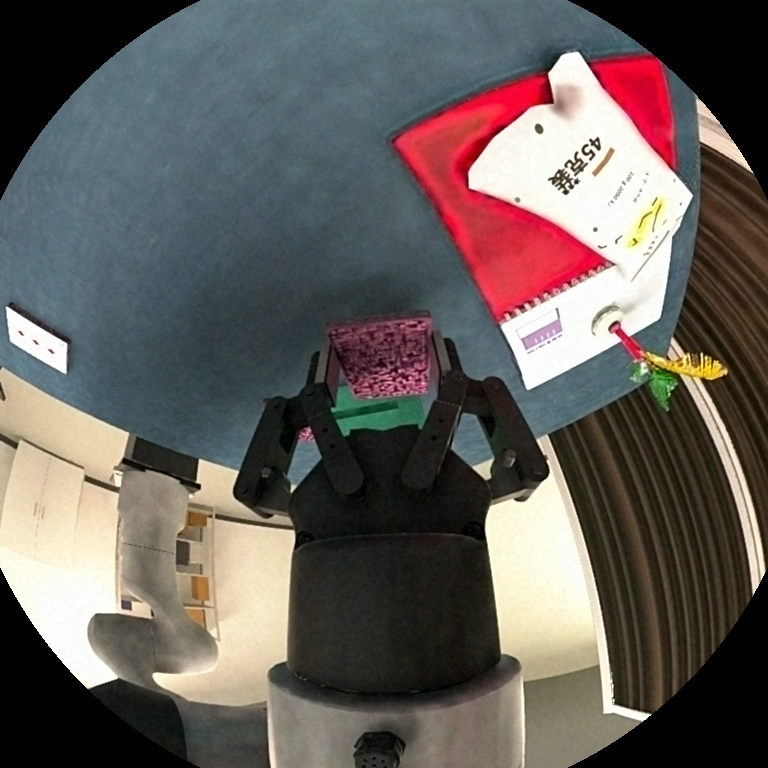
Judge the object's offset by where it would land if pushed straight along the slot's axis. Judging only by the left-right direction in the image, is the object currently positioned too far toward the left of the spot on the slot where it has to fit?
No
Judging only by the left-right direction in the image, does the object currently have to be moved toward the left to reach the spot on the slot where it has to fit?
Yes
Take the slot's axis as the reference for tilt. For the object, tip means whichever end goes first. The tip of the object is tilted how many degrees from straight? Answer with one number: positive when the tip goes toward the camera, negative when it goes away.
-6°
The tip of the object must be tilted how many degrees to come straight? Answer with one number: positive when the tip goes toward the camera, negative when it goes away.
+6°
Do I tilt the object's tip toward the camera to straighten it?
Yes.
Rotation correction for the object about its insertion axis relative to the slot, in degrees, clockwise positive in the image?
-6
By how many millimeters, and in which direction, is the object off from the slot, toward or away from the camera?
11.5 mm toward the camera
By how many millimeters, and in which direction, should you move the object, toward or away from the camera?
11.5 mm away from the camera
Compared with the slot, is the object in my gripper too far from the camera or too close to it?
It's too close to the camera.
